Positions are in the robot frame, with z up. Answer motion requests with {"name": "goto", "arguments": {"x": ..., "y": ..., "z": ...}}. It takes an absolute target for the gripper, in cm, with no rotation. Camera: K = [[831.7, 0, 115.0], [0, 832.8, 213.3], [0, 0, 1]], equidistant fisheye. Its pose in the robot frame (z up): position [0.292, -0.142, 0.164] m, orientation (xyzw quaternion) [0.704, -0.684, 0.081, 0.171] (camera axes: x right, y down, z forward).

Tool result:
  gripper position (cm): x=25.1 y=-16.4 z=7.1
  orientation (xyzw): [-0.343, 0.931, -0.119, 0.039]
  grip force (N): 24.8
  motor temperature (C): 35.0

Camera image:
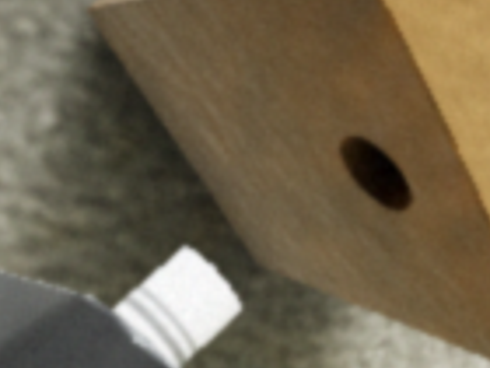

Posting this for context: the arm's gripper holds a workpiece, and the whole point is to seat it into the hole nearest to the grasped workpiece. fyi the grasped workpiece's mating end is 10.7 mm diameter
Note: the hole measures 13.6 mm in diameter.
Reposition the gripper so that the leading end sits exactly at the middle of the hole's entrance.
{"name": "goto", "arguments": {"x": 26.5, "y": -19.1, "z": 6.8}}
